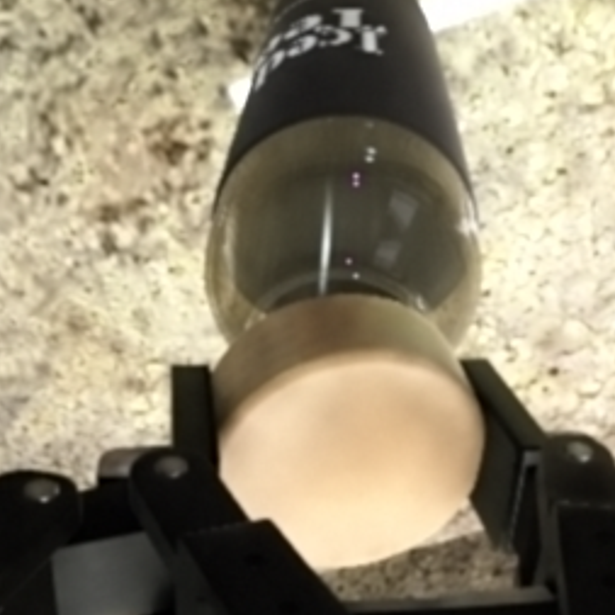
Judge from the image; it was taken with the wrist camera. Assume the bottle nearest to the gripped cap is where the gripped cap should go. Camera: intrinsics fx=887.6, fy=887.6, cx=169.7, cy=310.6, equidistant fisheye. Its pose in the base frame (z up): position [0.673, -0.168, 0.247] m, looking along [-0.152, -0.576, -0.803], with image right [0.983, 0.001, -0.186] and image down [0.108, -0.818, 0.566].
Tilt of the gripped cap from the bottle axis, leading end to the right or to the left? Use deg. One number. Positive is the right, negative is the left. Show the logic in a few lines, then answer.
Leading end at (332, 402)
20 mm back along its center line: (349, 470)
If it were straight, that would be at (326, 476)
The difference has a component of 22.5 px to the right
At about 5.7 px/mm, that's 22.5 / 5.7 = 3.9 mm
Its tail end leans asin(3.9 / 20) = 11° that way, so its leading end points to the left
Answer: -11
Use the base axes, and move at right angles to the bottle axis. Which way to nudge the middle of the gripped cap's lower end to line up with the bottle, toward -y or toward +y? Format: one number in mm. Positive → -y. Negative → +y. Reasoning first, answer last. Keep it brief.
Move to the right ≈ 0.7 mm, along [1.00, 0.07, 0.00]
Move further from the camera ≈ 2.6 mm, along [0.07, -1.00, 0.00]
y: 0.7 × 0.07 + 2.6 × -1.0 = -2.6 mm
Answer: 2.6
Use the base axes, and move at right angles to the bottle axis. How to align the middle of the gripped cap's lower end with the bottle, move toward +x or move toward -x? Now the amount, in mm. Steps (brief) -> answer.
Move to the right ≈ 0.7 mm, along [1.00, 0.07, 0.00]
Move further from the camera ≈ 2.6 mm, along [0.07, -1.00, 0.00]
x: 0.7 × 1.0 + 2.6 × 0.07 = 0.9 mm
Answer: +x, 0.9 mm
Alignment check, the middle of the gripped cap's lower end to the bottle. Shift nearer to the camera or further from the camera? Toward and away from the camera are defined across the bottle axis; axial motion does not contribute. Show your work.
Leading end at (332, 402), bottle at (338, 352)
Gap along the axis ≈ 19.2 mm
Pushed straight on, it lands at (336, 342)
Its miss has a component of 9.8 px nearer to the camera
Scale that way ≈ 3.81 px/mm
Offset = 9.8 / 3.81 = 2.6 mm
Answer: further
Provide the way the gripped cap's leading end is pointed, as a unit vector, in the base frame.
[-0.19, -0.08, -0.98]
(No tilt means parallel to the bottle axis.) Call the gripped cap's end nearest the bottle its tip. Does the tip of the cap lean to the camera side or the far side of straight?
It leans to the far side, by 4°.
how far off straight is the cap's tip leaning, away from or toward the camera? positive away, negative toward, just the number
+4°
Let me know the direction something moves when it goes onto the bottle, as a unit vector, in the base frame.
[0.00, 0.00, -1.00]
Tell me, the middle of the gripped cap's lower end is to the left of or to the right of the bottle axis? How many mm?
left, 0.7 mm
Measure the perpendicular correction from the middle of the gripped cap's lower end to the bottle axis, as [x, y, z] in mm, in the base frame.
[0.8, -2.5, 0.0]
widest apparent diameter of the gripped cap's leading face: 258 px
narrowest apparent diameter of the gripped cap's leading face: 204 px
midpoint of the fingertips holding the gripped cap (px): (327, 402)
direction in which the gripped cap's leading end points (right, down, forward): [-0.01, -0.51, 0.86]
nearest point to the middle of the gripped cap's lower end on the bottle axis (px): (334, 412)
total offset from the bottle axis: 2.7 mm
